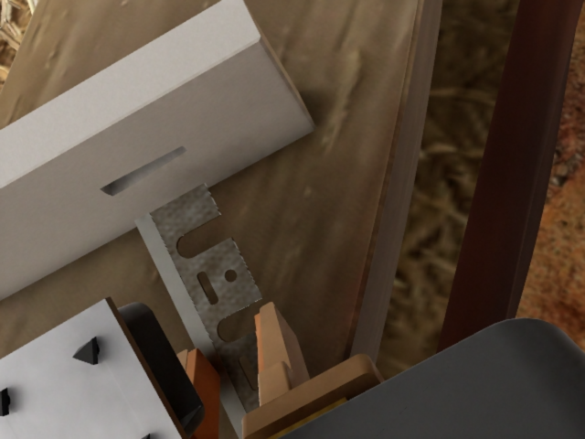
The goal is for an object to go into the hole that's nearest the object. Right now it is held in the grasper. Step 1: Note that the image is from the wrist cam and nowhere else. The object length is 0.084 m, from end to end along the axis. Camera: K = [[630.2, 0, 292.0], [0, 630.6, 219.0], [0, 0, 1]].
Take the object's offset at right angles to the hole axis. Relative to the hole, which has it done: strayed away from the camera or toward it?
toward
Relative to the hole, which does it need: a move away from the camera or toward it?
away
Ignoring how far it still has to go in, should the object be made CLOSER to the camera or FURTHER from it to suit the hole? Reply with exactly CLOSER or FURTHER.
FURTHER
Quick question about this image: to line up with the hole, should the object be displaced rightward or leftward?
It should be displaced leftward.
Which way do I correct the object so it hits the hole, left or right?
left
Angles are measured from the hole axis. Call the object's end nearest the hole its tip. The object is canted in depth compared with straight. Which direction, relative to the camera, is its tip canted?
Toward the camera
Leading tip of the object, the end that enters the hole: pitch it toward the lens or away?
Away
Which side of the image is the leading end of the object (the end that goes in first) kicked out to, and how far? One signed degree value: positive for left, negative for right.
5°
